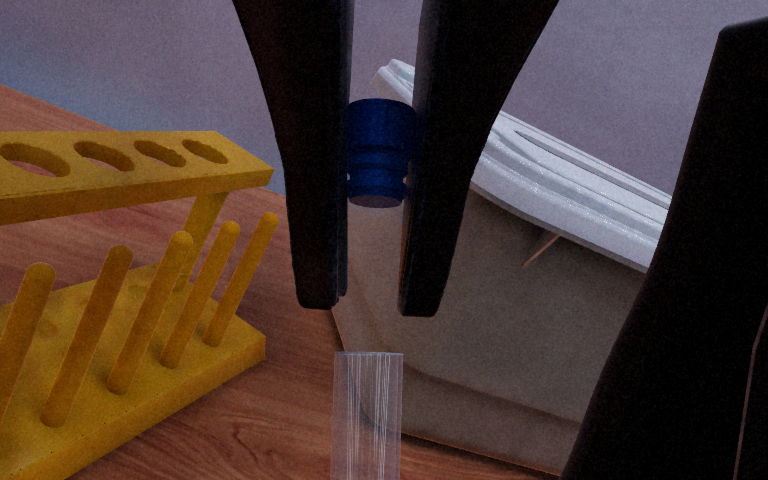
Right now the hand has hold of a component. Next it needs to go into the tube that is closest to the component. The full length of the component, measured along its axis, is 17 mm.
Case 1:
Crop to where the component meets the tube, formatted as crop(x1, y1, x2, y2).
crop(230, 90, 600, 460)
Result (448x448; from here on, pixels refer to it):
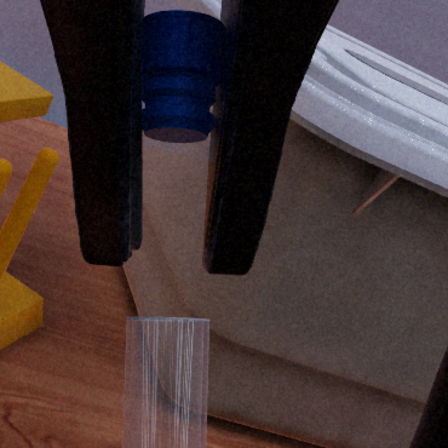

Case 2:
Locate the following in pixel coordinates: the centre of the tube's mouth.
[168, 318]

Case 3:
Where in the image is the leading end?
[175, 135]

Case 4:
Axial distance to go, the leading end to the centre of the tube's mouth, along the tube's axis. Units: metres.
0.0261 m

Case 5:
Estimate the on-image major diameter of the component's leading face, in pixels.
75 px

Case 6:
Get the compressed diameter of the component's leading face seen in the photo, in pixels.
18 px

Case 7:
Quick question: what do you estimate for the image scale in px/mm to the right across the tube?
6.9

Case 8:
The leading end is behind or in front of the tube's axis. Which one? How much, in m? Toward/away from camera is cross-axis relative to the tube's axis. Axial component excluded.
Can't tell exactly from this view: somewhere between 0.0230 m in front and 0.0010 m in front. A closer look or another angle would help.

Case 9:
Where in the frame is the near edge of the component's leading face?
[176, 126]

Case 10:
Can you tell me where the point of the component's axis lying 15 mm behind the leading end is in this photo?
[181, 37]

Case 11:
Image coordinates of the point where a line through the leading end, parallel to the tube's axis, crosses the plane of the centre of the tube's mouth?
[170, 317]

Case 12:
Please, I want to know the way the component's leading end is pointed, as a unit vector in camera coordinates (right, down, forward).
[-0.05, 0.98, -0.19]

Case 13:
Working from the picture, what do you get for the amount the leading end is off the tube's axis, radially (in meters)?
0.0049 m

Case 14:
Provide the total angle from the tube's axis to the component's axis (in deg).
1.6 degrees
